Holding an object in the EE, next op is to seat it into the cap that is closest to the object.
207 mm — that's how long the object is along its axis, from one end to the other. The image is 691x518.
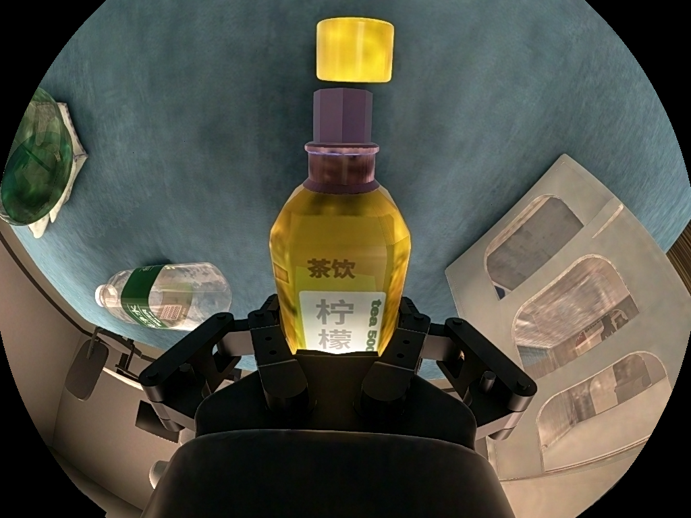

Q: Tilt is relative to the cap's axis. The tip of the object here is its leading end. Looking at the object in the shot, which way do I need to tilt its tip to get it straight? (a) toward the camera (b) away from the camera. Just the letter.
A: a
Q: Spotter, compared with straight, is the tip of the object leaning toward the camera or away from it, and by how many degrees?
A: Away from the camera, 15°
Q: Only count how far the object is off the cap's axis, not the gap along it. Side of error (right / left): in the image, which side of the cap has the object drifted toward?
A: Left
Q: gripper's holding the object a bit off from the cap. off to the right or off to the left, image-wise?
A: to the left
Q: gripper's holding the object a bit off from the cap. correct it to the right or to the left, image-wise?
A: to the right
